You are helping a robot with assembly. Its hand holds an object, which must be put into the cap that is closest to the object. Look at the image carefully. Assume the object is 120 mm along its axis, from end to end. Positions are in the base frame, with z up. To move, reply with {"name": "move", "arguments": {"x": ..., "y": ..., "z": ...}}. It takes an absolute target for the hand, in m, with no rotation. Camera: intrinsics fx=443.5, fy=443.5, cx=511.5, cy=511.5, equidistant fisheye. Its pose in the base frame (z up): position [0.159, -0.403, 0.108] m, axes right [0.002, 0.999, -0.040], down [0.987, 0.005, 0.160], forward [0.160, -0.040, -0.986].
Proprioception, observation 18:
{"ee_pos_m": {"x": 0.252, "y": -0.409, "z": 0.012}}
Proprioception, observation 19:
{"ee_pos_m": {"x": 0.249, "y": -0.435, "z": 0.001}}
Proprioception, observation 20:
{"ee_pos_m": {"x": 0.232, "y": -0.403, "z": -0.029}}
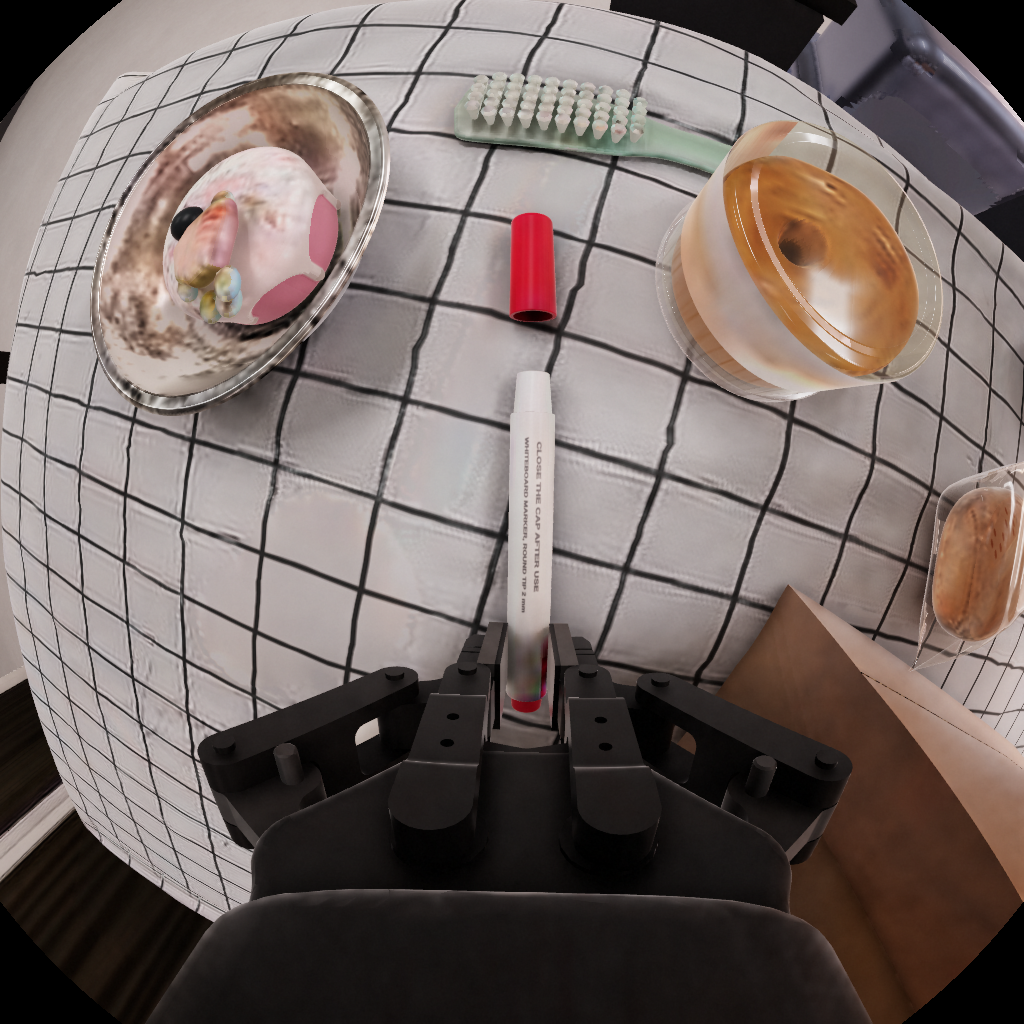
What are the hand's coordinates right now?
{"x": 0.232, "y": -0.403, "z": -0.029}
